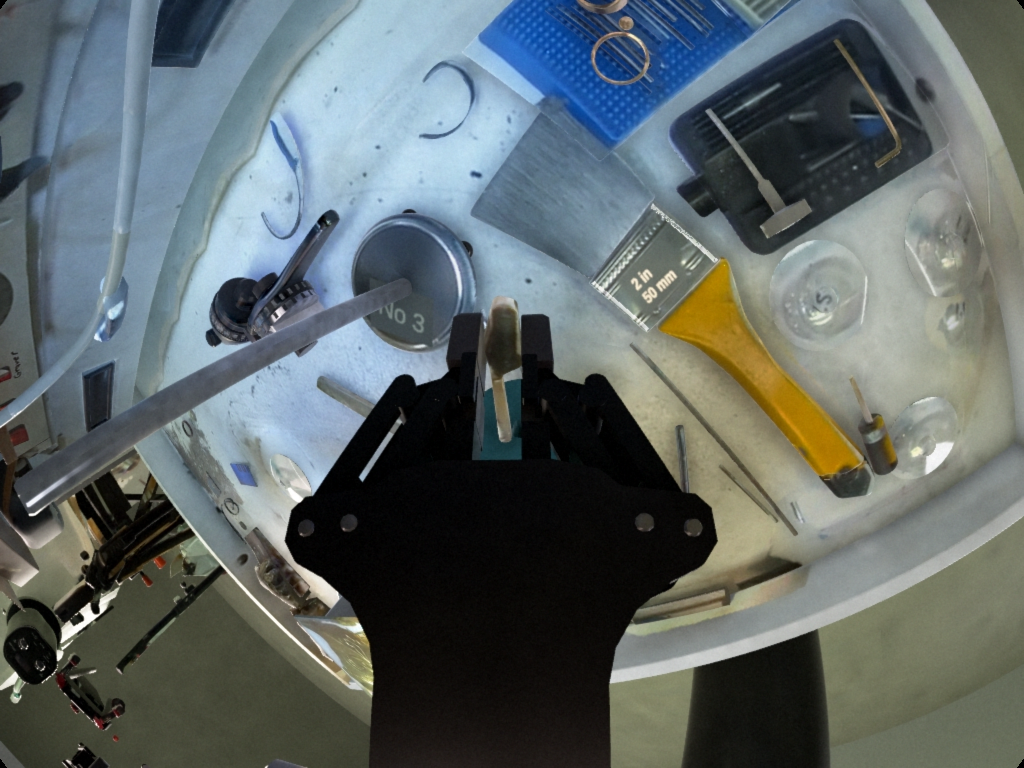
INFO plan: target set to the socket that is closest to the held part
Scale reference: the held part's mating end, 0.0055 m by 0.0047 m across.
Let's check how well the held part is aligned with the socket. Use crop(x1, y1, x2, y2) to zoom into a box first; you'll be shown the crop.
crop(450, 360, 550, 460)
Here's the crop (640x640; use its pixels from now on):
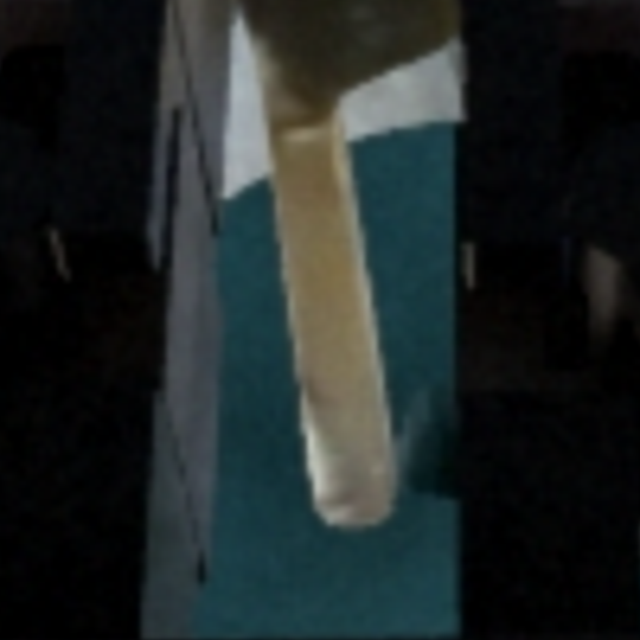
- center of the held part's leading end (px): [357, 495]
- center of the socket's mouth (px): [455, 442]
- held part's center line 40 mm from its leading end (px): [295, 42]
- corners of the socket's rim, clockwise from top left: [419, 379], [527, 399], [492, 507], [382, 485]
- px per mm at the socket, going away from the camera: 13.8
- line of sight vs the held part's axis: 34°
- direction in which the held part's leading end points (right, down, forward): [0.07, 0.66, 0.75]
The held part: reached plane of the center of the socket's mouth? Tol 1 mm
yes
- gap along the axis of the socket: 0 mm
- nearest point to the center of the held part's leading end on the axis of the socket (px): [454, 439]
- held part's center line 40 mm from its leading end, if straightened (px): [234, 85]
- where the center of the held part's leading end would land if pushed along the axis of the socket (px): [358, 498]
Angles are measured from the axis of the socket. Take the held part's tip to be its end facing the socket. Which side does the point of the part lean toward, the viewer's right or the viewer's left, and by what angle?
The viewer's left, 5°
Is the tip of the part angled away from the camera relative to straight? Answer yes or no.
no
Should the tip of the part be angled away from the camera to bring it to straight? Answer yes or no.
yes
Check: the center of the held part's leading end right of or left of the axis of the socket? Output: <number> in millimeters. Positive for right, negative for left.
-7
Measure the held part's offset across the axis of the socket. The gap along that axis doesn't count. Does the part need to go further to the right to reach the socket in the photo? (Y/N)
Y
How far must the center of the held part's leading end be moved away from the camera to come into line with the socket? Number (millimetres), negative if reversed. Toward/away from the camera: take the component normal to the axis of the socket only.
+2
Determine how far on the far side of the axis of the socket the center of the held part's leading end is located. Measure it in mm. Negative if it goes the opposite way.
-2
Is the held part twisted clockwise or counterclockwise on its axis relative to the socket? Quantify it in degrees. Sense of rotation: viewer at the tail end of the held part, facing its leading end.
counterclockwise, 19°
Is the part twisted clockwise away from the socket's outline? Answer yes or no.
No
